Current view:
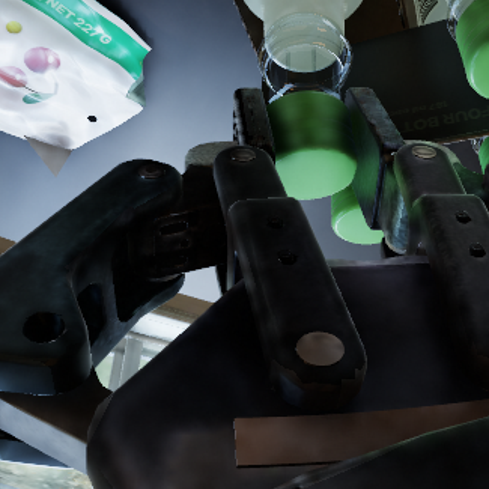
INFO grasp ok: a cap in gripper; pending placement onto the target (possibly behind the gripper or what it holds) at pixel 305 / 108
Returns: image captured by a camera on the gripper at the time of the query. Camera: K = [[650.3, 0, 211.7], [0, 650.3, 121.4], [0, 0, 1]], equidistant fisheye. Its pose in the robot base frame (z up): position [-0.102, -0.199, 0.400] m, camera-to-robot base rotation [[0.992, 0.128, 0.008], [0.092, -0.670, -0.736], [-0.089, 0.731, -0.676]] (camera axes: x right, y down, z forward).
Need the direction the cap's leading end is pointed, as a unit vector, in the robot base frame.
[-0.11, 0.07, -0.99]

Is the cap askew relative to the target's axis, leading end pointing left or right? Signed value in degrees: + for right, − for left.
-5

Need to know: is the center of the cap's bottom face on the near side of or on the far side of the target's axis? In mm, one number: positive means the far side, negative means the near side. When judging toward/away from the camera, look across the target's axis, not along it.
0.0

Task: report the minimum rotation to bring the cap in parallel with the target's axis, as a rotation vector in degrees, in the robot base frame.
[-4, -6, 0]

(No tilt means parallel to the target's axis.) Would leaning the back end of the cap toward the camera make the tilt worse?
No

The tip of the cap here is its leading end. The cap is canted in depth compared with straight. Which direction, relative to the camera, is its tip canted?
Toward the camera

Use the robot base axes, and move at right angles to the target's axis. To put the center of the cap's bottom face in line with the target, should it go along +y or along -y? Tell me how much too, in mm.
+y, 0.2 mm

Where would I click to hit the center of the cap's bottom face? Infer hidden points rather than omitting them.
(303, 120)

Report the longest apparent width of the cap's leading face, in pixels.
95 px

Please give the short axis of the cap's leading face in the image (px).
58 px

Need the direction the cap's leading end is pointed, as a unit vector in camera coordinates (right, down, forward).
[-0.01, -0.79, 0.62]

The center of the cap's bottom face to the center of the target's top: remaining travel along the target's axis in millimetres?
4.5 mm

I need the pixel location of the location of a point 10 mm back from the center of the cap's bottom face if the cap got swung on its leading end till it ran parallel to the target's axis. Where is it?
(303, 148)

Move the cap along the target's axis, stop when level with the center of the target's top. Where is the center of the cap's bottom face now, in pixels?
(303, 108)

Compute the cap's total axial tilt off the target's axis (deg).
7 degrees

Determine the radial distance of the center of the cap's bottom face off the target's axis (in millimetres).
0.6 mm
